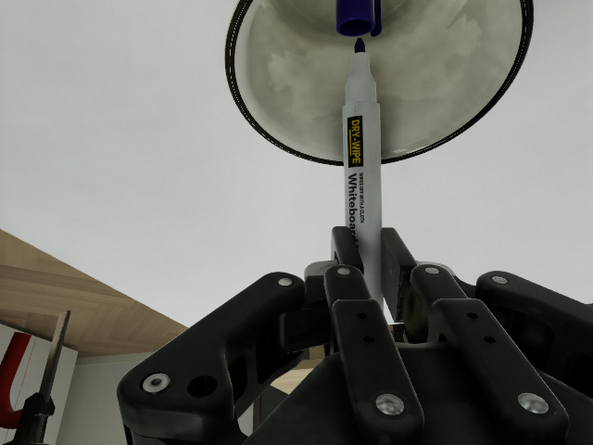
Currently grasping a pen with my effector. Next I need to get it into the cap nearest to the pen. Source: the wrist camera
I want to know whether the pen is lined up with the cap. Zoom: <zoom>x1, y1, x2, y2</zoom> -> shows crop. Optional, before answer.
<zoom>300, 0, 410, 110</zoom>
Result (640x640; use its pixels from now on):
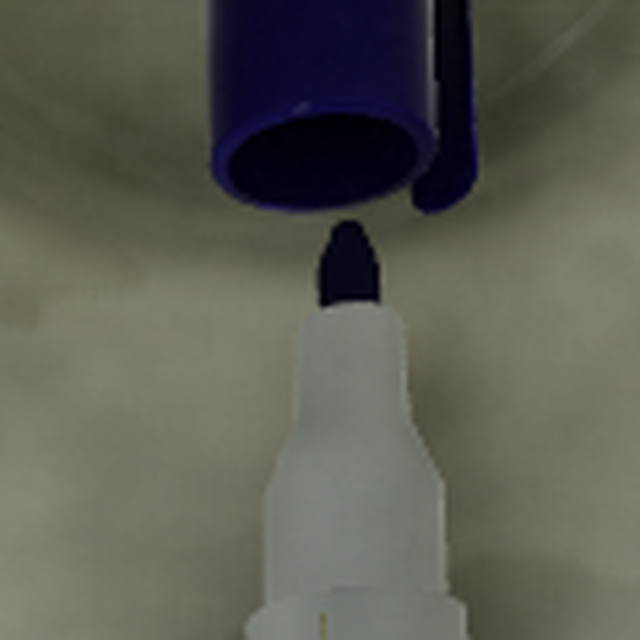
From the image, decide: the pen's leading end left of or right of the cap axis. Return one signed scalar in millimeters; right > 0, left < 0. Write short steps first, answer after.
Leading end at (347, 220), cap at (321, 161)
Gap along the axis ≈ 3.2 mm
Pushed straight in, it lands at (346, 174)
Its miss has a component of 23.8 px right
Scale that way ≈ 14.56 px/mm
Offset = 23.8 / 14.56 = 1.6 mm
Answer: 1.6
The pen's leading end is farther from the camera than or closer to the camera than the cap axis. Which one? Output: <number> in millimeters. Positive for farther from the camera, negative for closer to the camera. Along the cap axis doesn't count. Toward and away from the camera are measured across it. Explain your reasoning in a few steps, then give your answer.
Leading end at (347, 220), cap at (321, 161)
Gap along the axis ≈ 3.2 mm
Pushed straight in, it lands at (346, 174)
Its miss has a component of 15.4 px farther from the camera
Scale that way ≈ 6.84 px/mm
Offset = 15.4 / 6.84 = 2.3 mm
Answer: 2.3
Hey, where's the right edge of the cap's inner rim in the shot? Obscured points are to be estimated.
(418, 152)
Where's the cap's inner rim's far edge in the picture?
(323, 205)
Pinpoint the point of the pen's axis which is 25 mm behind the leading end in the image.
(354, 570)
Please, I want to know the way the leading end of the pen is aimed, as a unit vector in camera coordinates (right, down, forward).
[-0.02, -1.00, 0.03]
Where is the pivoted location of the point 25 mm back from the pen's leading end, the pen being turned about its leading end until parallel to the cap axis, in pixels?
(356, 570)
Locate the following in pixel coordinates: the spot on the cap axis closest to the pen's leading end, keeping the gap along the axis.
(323, 207)
